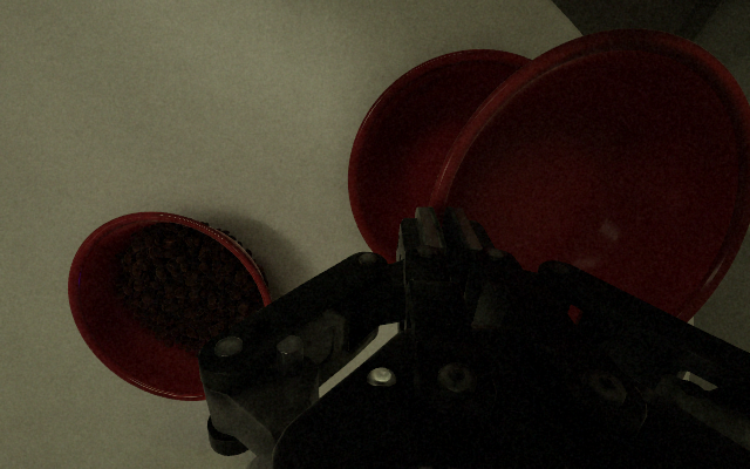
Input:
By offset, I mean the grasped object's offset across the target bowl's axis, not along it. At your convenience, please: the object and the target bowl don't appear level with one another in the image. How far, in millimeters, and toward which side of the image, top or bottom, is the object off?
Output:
Toward the bottom, 2.1 mm

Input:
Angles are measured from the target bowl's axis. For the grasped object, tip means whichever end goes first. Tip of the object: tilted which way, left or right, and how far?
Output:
14° to the left

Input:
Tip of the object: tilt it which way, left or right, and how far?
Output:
14° to the right

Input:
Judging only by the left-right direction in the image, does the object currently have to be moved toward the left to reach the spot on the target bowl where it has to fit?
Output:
Yes

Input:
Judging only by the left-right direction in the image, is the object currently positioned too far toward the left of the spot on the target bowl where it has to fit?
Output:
No
